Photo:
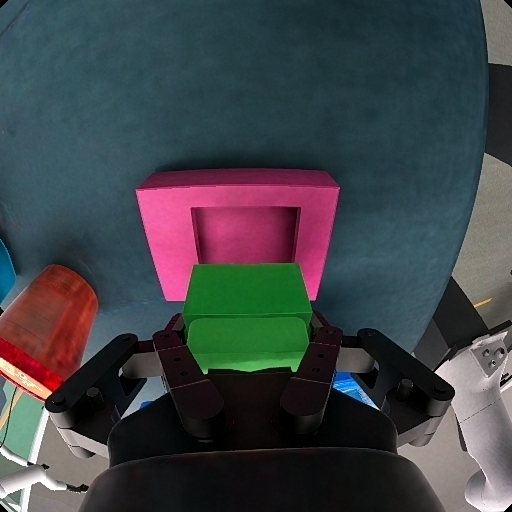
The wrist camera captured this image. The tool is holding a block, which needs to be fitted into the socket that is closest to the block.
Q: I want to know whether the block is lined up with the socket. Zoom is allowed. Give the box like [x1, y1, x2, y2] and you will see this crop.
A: [50, 150, 330, 430]
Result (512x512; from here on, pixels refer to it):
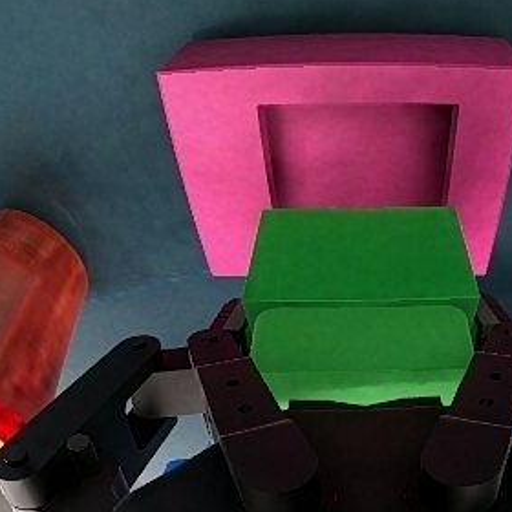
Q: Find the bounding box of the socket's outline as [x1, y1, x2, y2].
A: [256, 103, 459, 251]
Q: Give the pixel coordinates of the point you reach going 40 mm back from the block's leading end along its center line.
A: [362, 371]
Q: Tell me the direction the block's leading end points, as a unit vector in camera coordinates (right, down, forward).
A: [-0.04, -0.61, 0.79]
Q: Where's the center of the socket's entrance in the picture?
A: [358, 185]
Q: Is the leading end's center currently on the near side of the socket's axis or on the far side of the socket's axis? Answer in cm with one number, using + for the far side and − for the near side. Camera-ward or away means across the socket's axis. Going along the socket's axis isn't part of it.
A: 2.17
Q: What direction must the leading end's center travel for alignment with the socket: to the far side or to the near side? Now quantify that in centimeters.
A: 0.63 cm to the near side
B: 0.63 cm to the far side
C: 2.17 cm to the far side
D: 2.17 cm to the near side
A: D
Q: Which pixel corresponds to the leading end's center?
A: [359, 274]
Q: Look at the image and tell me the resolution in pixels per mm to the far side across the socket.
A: 2.2
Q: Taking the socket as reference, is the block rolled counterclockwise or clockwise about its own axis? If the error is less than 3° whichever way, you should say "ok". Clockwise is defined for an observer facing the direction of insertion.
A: ok
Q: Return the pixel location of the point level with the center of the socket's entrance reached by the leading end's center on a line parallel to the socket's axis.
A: [359, 230]
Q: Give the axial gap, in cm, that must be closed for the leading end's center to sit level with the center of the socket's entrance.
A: 2.40 cm
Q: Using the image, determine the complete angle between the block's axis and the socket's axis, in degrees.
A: 1°
